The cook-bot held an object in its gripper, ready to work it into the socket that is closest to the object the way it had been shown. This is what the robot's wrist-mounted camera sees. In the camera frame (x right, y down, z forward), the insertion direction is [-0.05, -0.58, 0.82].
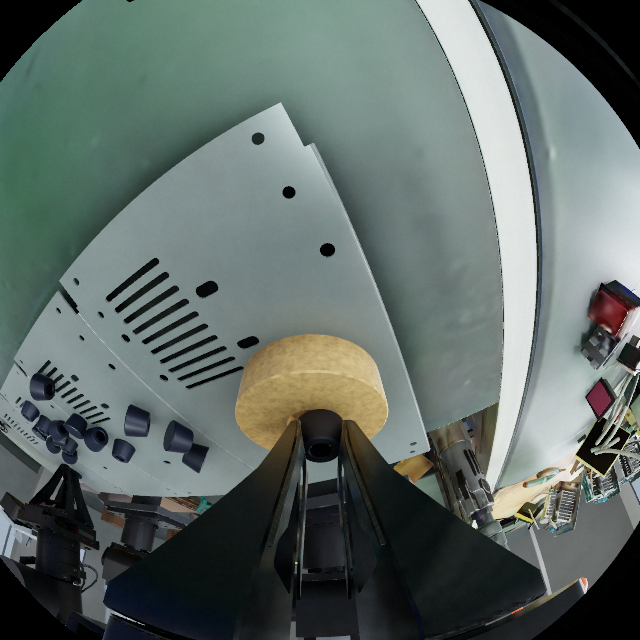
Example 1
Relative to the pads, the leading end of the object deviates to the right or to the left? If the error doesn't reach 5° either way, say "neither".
neither
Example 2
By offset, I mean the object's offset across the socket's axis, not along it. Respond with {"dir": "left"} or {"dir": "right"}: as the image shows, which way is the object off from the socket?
{"dir": "right"}
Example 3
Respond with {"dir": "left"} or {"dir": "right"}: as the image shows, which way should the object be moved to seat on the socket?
{"dir": "left"}
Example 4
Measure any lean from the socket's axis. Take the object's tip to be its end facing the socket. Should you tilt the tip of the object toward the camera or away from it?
toward
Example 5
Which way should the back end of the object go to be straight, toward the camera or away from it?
Away from the camera, by 12.8°.
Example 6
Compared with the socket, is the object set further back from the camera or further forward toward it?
Further forward
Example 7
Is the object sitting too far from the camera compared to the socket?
No
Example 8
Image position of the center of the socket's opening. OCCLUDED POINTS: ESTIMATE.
(312, 424)
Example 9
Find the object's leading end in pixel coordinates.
(319, 426)
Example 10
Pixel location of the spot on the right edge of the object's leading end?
(344, 425)
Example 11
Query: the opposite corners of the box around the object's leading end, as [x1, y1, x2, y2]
[295, 408, 344, 442]
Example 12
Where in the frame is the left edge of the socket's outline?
(287, 424)
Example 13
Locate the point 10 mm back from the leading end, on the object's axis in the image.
(320, 445)
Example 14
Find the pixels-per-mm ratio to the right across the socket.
2.6
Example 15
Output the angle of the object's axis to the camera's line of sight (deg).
44.7
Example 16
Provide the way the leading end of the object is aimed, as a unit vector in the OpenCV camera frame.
[-0.03, -0.38, 0.92]
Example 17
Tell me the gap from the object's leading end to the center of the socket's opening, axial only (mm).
3
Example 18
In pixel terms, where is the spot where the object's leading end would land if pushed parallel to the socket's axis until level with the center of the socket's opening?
(319, 419)
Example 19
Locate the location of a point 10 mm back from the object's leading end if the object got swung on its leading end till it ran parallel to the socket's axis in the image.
(321, 449)
